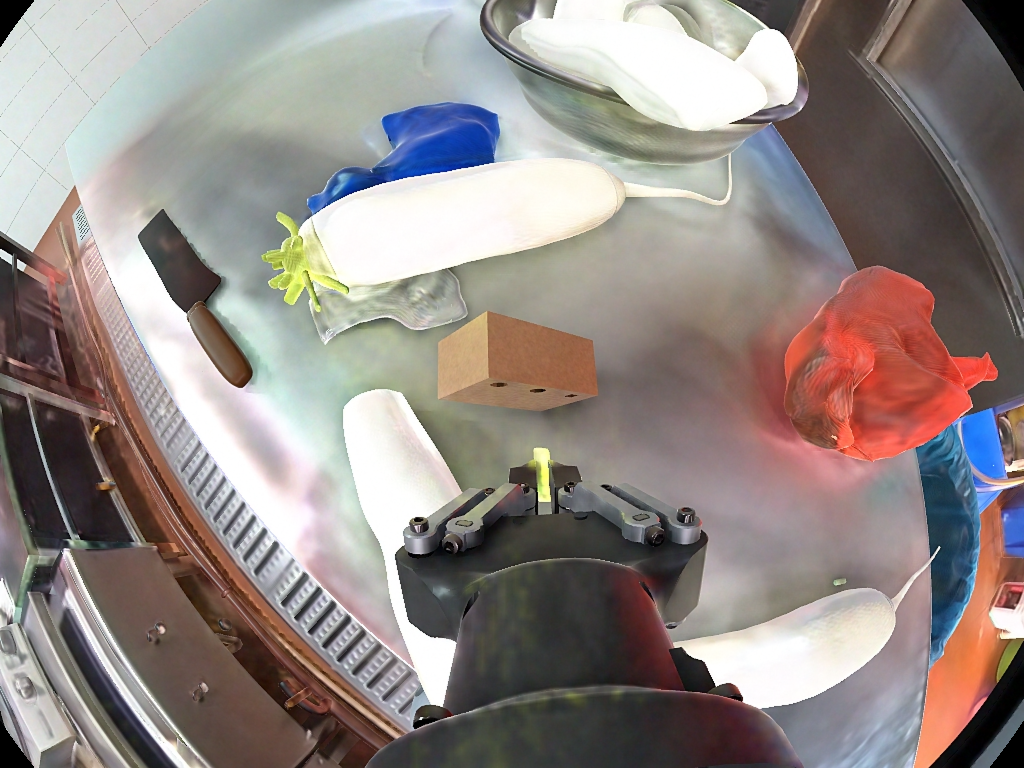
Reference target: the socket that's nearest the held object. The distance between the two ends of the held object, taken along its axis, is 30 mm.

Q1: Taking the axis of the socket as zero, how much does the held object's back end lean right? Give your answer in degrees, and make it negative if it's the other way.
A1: -0.4

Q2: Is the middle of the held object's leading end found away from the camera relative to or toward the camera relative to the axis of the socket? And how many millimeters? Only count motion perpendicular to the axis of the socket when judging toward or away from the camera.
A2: Unclear from this view: somewhere between 5.0 mm toward and 5.0 mm away. A closer look or another angle would help.

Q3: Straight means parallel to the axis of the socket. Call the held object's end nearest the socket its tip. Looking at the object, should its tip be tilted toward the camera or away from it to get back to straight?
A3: toward

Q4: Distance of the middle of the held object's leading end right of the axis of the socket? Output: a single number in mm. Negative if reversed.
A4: 0.1

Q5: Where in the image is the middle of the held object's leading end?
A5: (540, 447)

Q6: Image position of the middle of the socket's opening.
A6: (537, 390)

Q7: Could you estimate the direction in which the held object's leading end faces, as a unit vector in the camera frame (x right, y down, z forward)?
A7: [-0.02, -0.92, 0.39]

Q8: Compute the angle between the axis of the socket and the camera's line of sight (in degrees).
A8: 76.2 degrees

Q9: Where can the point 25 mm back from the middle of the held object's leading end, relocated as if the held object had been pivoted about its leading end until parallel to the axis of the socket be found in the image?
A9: (543, 493)

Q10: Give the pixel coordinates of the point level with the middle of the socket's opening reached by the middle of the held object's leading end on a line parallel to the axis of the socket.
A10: (537, 390)
